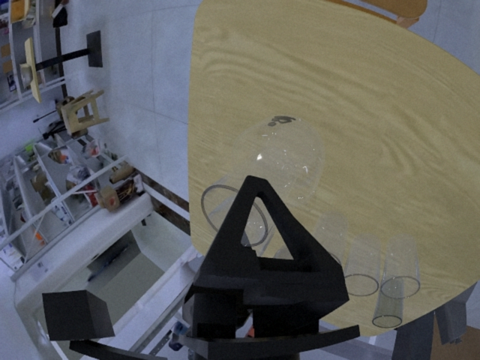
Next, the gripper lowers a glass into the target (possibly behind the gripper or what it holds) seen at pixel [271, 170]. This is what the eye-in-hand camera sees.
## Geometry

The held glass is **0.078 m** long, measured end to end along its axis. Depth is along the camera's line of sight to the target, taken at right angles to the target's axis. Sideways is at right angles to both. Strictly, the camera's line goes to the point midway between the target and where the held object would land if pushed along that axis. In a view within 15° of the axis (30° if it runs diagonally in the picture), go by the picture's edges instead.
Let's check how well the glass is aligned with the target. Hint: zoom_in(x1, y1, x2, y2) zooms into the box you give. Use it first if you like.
zoom_in(190, 70, 340, 220)
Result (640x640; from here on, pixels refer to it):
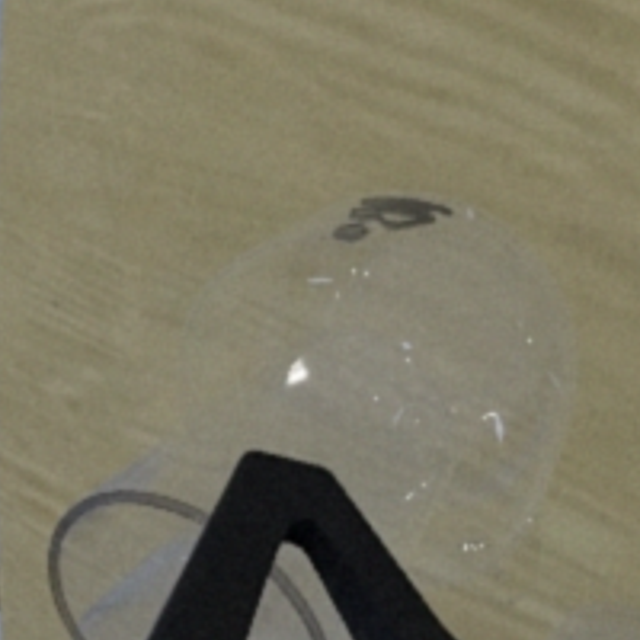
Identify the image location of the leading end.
(361, 419)
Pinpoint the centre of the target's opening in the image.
(348, 431)
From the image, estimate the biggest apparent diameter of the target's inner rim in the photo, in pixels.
391
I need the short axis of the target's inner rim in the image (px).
310
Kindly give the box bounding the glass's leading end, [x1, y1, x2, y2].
[268, 322, 461, 508]
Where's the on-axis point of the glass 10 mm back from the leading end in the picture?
(344, 440)
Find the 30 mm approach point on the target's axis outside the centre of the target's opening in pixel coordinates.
(290, 499)
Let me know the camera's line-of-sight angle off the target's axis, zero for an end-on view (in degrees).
38.1
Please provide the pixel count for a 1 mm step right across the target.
4.3
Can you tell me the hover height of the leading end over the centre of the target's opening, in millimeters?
2.5
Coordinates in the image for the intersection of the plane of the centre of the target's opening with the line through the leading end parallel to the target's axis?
(365, 414)
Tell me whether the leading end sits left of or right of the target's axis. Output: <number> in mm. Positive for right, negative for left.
0.5
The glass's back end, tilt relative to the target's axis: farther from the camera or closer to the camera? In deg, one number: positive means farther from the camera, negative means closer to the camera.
-0.9
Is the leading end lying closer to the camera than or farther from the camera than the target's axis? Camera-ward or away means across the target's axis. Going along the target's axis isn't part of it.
Closer
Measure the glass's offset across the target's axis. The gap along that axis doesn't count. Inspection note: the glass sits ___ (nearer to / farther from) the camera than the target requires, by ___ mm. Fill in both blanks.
Nearer to, 6.9 mm
